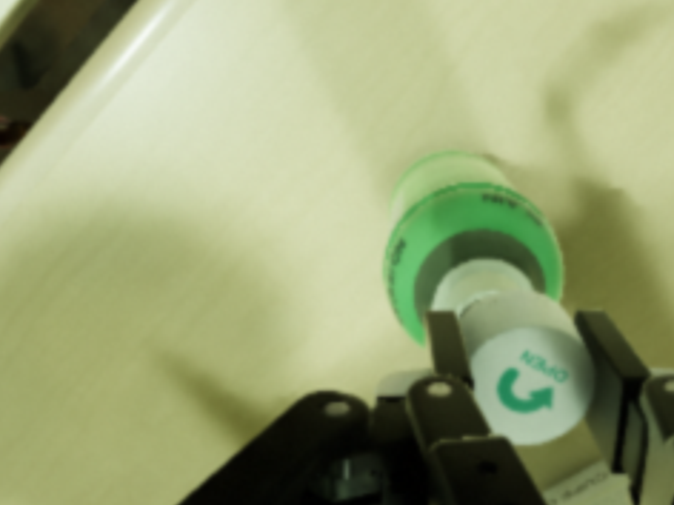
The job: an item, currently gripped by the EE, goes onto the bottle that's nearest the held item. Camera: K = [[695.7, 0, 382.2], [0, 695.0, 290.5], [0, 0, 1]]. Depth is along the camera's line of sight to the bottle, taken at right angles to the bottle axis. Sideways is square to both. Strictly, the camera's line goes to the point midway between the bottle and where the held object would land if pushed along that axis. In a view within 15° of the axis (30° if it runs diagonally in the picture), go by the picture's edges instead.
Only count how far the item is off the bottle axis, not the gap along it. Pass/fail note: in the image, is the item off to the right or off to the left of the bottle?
Off to the right
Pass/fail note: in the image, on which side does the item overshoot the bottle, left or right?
Right
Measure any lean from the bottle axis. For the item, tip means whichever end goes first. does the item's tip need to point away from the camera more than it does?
yes
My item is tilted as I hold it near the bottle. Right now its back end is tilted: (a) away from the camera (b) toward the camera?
a
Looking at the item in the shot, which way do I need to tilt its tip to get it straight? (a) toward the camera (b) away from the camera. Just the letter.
b
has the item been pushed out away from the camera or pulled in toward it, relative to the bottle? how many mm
pulled in toward the camera, 5.3 mm
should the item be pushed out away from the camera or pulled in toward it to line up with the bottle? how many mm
pushed out away from the camera, 5.3 mm
